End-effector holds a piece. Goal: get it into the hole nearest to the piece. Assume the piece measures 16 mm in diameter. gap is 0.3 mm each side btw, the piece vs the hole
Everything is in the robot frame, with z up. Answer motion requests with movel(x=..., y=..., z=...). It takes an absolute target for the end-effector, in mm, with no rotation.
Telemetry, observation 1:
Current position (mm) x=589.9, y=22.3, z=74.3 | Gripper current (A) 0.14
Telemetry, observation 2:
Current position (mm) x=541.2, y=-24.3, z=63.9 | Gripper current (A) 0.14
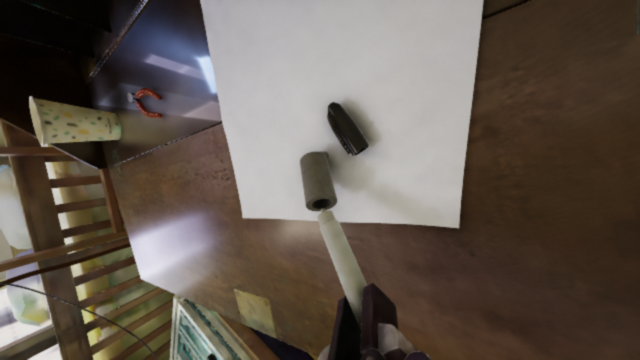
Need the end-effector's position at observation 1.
x=589.9, y=22.3, z=74.3
